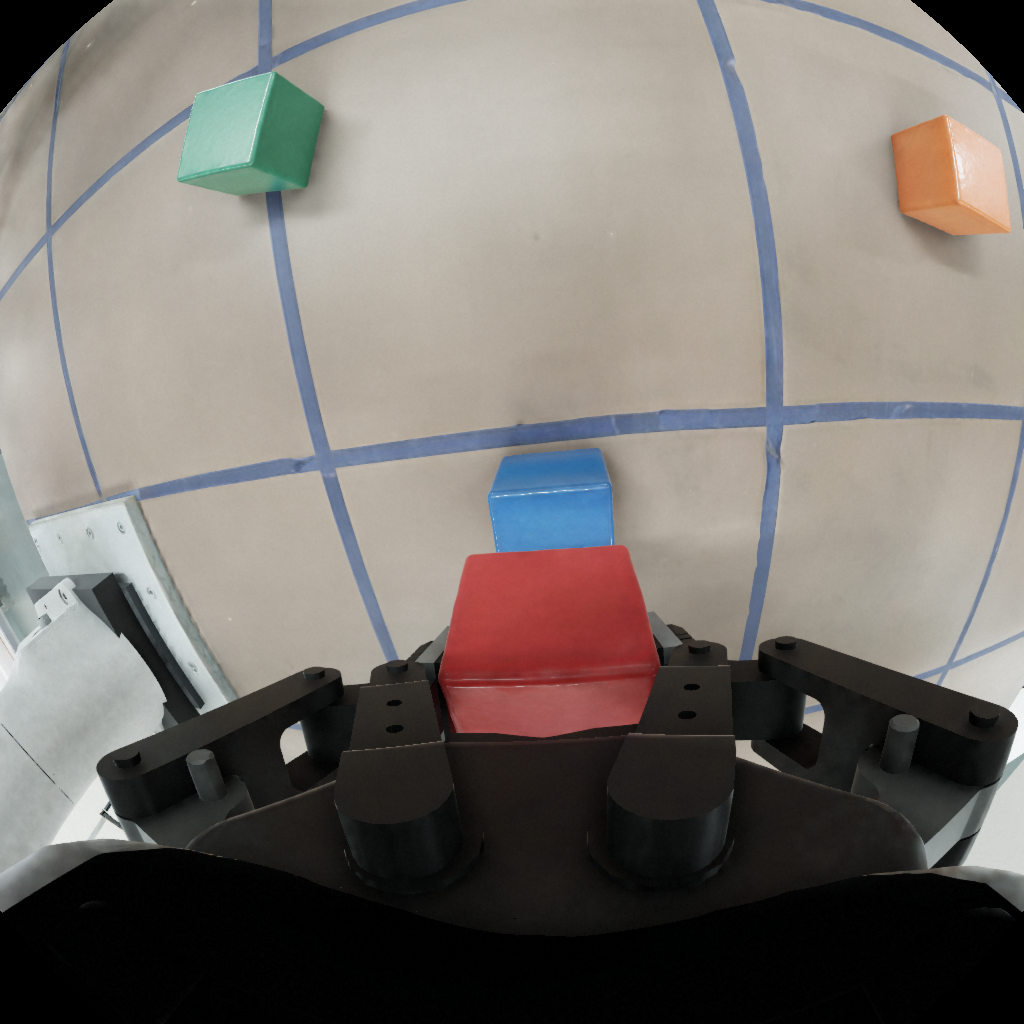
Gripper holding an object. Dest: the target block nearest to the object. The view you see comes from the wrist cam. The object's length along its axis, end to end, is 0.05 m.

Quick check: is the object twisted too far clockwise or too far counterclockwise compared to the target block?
clockwise
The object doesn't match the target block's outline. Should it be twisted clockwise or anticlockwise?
anticlockwise
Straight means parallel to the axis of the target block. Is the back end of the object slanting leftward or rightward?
It slants rightward.
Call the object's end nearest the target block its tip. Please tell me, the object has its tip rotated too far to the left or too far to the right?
Too far to the left.
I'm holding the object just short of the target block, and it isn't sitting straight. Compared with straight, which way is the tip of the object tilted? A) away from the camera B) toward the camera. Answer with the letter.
B
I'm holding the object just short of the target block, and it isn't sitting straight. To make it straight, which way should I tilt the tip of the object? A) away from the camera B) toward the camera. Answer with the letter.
A
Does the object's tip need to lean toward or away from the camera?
It needs to lean away from the camera.
